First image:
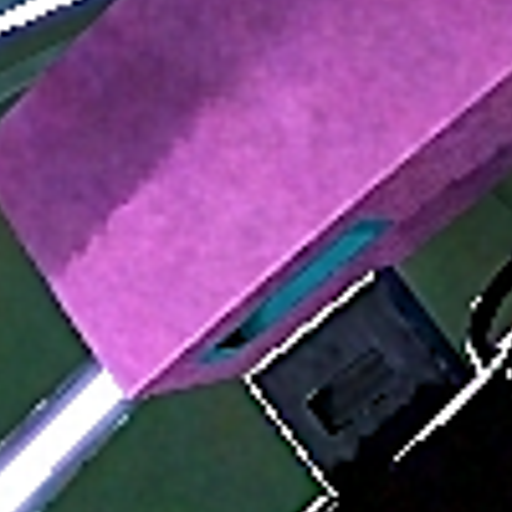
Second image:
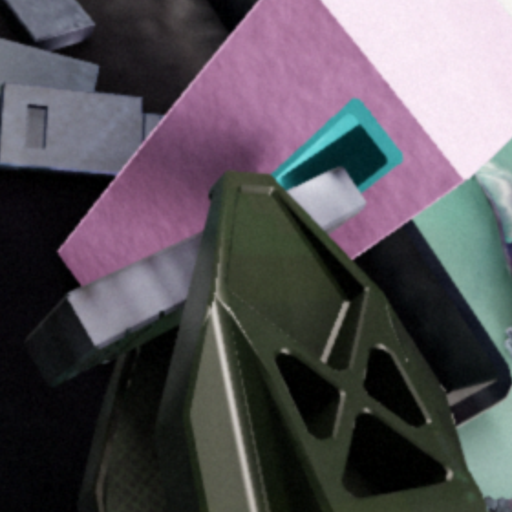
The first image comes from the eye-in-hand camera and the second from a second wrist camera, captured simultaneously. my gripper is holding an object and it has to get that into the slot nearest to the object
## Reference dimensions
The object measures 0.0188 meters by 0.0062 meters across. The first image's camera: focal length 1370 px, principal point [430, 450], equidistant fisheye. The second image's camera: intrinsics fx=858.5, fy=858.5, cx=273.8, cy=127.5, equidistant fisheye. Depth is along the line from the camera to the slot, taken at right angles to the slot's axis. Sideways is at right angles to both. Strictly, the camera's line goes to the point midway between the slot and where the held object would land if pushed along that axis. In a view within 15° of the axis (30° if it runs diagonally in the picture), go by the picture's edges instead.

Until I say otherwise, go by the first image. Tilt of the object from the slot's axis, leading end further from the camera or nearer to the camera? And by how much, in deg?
7° nearer
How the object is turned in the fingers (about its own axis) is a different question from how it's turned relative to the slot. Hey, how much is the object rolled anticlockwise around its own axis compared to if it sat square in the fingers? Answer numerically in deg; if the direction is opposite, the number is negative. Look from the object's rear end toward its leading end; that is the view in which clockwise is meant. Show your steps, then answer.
Across its leading end, its midline runs from [253, 372] to [382, 266]
Square in the fingers, that would run from [256, 370] to [380, 268]
So it's rolled about 5° clockwise
So: -5
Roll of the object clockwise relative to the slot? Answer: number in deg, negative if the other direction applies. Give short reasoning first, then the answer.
Across its leading end, its midline runs from [253, 372] to [382, 266]
Matched to the slot, that would run from [253, 372] to [382, 266]
So it's rolled about 0°
So: 0
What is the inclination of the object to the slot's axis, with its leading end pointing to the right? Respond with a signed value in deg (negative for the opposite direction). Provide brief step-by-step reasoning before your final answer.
Leading end at [316, 320]
10 mm back along its center line: [374, 397]
If it were straight, that would be at [370, 398]
The difference has a component of 3.5 px to the right
At about 9.64 px/mm, that's 3.5 / 9.64 = 0.4 mm
Its rear end leans asin(0.4 / 10) = 2° that way, so its leading end points to the left
So: -2
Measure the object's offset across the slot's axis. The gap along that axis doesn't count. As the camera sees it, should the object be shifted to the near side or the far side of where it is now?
the far side
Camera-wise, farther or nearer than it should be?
Nearer
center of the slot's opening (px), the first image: [293, 292]
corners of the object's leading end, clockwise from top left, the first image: [241, 377], [373, 270], [392, 263], [264, 366]
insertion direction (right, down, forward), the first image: [-0.57, -0.82, 0.08]
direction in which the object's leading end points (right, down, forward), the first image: [-0.60, -0.80, -0.04]
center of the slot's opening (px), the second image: [325, 174]
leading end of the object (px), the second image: [314, 217]
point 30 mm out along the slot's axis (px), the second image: [171, 282]
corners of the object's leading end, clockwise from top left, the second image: [265, 227], [341, 164], [368, 205], [289, 264]
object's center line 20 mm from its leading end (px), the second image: [203, 274]
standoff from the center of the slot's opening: 4.9 mm
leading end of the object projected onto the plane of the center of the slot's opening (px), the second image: [334, 201]
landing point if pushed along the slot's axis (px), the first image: [290, 283]
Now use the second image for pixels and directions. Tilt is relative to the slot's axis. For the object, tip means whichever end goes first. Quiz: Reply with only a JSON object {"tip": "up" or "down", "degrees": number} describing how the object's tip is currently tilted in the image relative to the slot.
{"tip": "down", "degrees": 7}
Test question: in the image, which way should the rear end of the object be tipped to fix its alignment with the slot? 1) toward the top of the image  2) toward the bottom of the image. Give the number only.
2
